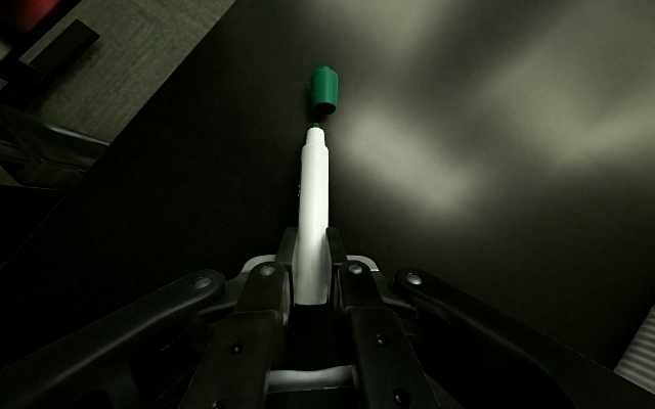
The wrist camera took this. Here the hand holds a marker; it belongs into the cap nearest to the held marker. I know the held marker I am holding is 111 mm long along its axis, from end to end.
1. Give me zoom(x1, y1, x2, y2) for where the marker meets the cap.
zoom(260, 90, 390, 220)
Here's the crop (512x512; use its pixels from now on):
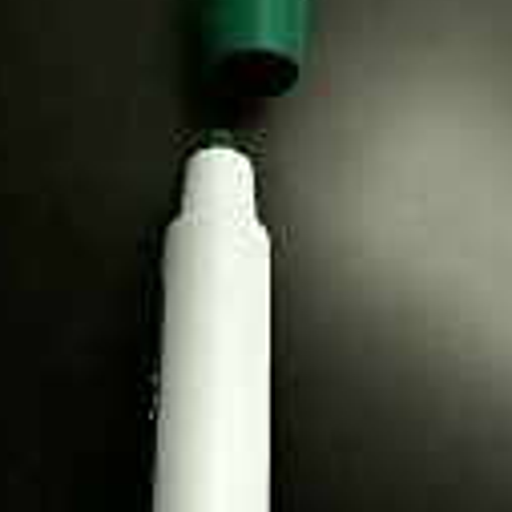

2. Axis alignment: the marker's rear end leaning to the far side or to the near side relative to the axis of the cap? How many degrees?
Near side, 14°

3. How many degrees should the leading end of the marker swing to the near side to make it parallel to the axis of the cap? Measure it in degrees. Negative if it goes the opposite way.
14
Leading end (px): (220, 133)
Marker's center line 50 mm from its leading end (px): (211, 401)
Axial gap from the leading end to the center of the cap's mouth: 10.3 mm
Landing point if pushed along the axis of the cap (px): (222, 76)
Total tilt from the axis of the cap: 14°
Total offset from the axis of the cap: 5.4 mm
